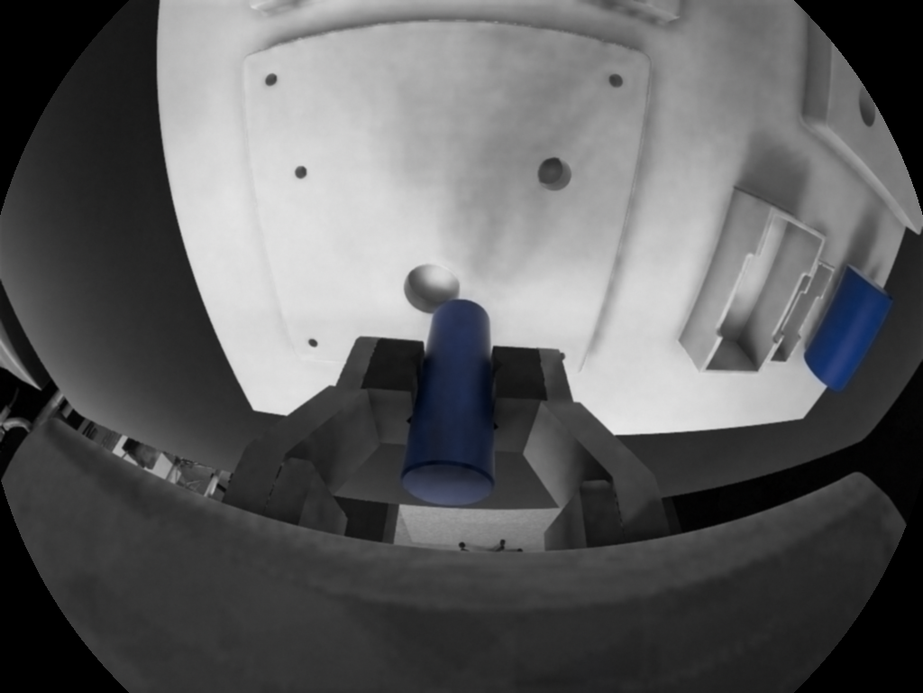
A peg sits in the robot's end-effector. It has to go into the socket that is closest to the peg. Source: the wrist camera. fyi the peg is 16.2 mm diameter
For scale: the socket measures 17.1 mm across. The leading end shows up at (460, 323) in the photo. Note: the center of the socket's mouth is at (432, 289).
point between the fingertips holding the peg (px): (457, 360)
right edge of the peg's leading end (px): (489, 328)
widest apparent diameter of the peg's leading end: 59 px
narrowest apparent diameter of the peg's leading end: 48 px
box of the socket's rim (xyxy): [404, 264, 460, 313]
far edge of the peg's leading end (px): (456, 346)
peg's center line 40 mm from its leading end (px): (450, 445)
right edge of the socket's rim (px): (460, 293)
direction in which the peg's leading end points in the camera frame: [0.05, -0.62, 0.78]
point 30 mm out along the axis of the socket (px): (417, 352)
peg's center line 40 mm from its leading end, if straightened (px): (452, 445)
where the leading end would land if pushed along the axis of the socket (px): (462, 300)

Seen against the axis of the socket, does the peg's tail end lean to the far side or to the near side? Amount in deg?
0 deg

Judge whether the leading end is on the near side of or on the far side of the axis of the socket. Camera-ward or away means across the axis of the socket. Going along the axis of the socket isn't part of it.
far side

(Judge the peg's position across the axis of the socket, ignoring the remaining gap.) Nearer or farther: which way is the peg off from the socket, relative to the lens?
Farther
